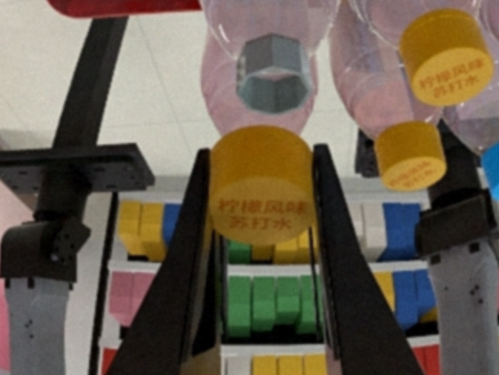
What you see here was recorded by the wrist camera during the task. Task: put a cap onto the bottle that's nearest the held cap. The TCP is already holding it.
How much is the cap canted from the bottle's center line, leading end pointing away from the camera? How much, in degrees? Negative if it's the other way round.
13

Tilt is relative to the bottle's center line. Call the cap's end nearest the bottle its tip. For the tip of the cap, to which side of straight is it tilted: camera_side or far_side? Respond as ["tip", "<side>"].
["tip", "far_side"]

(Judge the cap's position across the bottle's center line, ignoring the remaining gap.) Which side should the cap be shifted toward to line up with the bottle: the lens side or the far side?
the far side

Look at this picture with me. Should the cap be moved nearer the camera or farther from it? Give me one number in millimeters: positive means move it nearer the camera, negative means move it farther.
-2.4 mm

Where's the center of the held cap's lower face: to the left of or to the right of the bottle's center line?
Left

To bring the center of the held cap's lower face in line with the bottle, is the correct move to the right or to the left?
Right
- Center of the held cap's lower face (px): (261, 165)
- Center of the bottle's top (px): (274, 92)
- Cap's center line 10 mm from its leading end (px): (261, 190)
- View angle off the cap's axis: 45 degrees
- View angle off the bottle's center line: 50 degrees
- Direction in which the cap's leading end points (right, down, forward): [0.00, -0.65, 0.76]
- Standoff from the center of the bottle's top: 29.9 mm
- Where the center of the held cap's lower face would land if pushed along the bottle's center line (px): (260, 88)
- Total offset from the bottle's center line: 5.4 mm
